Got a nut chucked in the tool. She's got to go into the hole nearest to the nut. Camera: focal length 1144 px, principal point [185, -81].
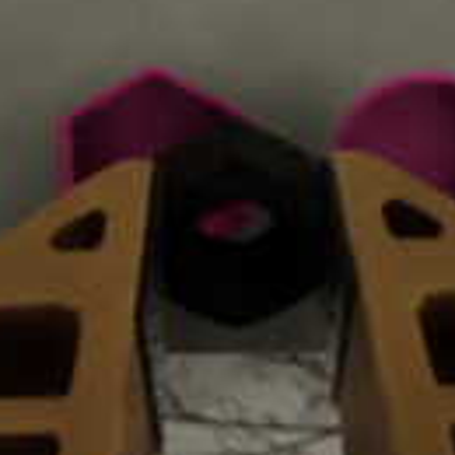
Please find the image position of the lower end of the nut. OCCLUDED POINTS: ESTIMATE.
[233, 195]
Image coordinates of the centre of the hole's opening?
[154, 170]
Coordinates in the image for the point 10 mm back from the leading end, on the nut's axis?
[236, 248]
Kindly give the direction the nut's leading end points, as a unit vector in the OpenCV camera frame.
[0.01, -0.30, 0.95]
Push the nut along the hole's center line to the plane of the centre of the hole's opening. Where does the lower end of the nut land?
[230, 167]
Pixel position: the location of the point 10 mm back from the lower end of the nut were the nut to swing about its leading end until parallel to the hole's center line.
[236, 230]
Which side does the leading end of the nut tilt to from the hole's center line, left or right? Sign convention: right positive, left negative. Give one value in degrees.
0
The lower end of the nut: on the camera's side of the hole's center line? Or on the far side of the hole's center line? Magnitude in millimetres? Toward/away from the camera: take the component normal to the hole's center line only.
0 mm
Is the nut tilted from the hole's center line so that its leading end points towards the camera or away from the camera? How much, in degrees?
towards, 11°
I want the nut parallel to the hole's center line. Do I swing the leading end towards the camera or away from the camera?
away
